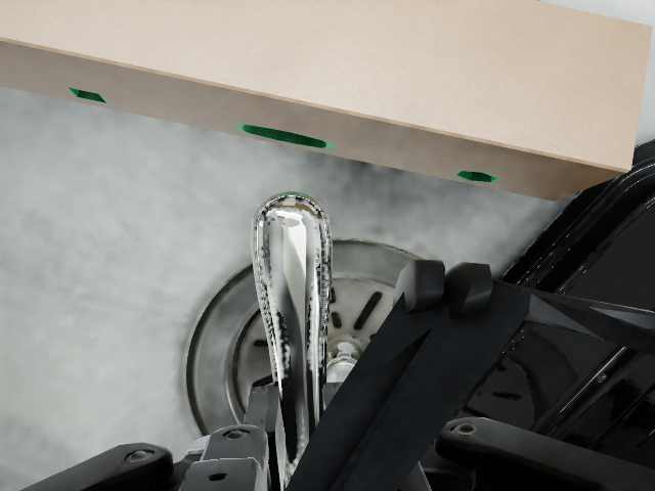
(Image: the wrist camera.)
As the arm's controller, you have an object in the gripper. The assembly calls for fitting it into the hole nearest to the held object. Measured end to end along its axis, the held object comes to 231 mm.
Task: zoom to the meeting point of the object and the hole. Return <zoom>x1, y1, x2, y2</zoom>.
<zoom>50, 90, 440, 480</zoom>
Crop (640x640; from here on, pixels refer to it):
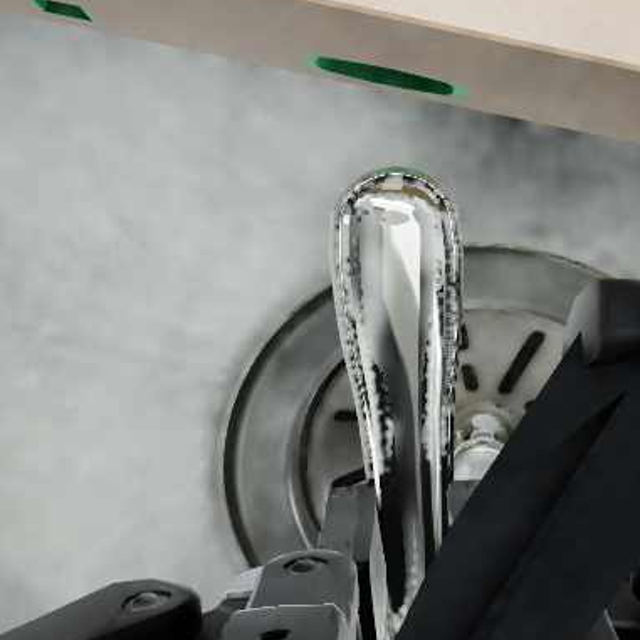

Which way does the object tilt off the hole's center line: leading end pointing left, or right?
left

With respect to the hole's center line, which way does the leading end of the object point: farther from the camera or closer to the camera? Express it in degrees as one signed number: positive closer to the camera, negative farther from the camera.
9.3

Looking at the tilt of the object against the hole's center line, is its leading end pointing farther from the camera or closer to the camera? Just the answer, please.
closer

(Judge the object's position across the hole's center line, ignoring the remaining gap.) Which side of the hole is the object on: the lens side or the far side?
the far side

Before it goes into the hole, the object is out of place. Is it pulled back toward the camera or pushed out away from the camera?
Pushed out

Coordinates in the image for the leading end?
[391, 165]

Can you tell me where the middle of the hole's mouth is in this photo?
[384, 76]

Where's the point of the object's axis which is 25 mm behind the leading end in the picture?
[400, 325]

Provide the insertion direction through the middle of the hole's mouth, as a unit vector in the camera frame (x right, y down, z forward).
[0.19, -0.98, 0.10]

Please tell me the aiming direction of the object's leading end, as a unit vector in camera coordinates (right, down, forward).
[-0.05, -1.00, -0.08]

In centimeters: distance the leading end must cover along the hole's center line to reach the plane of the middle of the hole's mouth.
1.30 cm

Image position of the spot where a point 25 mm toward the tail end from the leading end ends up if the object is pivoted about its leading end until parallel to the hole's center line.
[359, 323]

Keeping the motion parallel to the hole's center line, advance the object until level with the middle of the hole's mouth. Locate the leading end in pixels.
[408, 85]

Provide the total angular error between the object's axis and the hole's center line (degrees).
17.6

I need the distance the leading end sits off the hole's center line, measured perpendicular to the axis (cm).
0.45
